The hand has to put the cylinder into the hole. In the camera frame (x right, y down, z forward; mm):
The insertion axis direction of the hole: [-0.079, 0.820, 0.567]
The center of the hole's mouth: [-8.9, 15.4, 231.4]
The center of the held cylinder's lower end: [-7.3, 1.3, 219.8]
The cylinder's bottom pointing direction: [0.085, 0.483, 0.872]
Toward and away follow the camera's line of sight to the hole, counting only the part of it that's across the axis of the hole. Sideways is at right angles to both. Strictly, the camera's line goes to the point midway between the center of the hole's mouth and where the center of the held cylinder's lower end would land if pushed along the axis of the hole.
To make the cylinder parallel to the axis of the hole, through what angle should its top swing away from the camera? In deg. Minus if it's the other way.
27
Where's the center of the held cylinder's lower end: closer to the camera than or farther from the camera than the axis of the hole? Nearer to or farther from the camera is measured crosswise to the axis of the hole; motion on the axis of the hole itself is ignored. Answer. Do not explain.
Closer
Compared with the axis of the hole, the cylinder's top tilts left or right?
Left
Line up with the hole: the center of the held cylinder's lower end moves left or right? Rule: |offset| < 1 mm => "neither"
neither
